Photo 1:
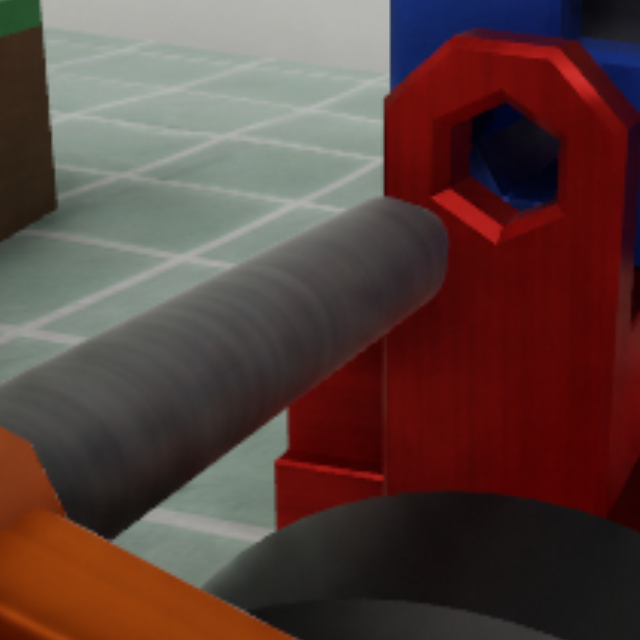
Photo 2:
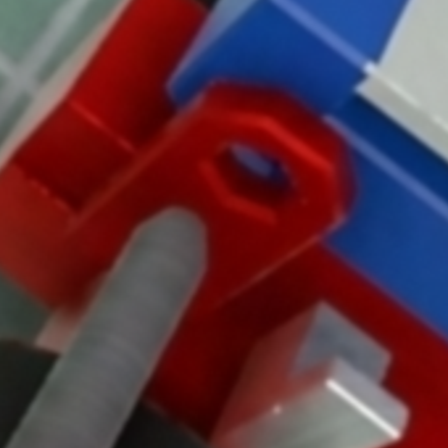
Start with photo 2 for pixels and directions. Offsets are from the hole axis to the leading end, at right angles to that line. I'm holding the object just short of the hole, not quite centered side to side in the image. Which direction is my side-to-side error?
Leftward.

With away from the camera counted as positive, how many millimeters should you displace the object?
-3 mm

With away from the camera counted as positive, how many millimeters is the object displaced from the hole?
3 mm

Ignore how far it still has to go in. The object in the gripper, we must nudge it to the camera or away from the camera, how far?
To the camera, 3 mm.
